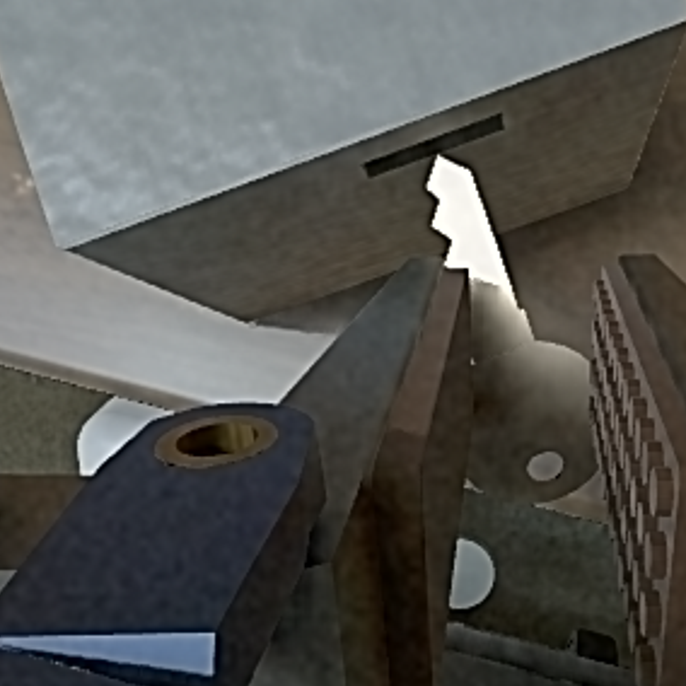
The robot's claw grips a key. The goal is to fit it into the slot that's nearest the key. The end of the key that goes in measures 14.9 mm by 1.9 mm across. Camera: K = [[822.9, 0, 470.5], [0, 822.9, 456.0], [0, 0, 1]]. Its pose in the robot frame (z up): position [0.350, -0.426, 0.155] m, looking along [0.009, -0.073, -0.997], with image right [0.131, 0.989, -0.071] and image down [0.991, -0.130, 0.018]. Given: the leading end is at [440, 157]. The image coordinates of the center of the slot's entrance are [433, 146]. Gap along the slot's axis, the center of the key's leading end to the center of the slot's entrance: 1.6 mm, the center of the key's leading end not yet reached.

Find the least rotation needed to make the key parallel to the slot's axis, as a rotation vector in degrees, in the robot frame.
[1, -7, 0]
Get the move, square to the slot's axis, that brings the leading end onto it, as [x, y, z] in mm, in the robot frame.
[0.1, -0.3, 0.0]
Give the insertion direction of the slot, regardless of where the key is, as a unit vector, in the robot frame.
[-0.98, -0.19, 0.00]
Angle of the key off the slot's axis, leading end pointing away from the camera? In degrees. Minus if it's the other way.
-8
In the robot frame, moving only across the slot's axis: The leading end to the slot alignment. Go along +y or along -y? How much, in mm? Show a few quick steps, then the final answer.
Move right ≈ -0.4 mm, along [-0.19, 0.98, 0.00]
Move farther from the camera ≈ 0.0 mm, along [0.00, 0.00, -1.00]
y: -0.4 × 0.98 + 0.0 × 0.0 = -0.4 mm
Answer: -y, 0.4 mm
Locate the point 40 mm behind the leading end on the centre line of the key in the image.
[541, 459]
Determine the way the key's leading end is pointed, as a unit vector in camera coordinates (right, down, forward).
[-0.32, -0.94, -0.13]
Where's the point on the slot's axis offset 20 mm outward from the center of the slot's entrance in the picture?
[484, 299]
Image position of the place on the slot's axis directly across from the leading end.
[437, 158]
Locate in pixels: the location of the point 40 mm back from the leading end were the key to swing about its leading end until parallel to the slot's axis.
[542, 463]
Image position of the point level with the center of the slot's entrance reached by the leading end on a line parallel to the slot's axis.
[436, 145]
